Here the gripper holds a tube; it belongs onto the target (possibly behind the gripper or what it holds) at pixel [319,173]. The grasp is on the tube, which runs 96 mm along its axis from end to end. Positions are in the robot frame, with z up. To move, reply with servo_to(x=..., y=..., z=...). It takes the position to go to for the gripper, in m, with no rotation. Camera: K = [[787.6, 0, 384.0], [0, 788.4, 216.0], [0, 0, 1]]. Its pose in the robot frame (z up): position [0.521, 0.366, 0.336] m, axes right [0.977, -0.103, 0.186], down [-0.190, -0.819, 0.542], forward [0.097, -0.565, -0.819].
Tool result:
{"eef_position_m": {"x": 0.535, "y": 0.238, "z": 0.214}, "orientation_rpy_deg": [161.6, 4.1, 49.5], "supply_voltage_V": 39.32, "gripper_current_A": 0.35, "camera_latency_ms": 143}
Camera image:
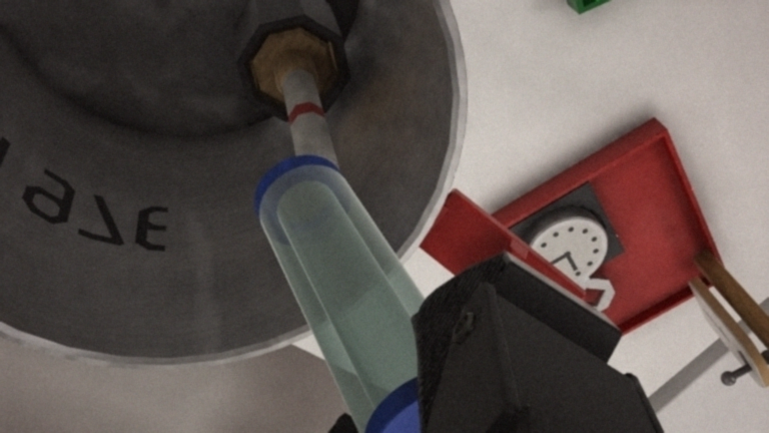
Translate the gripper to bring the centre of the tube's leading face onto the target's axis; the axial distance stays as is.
servo_to(x=0.542, y=0.239, z=0.214)
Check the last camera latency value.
143 ms
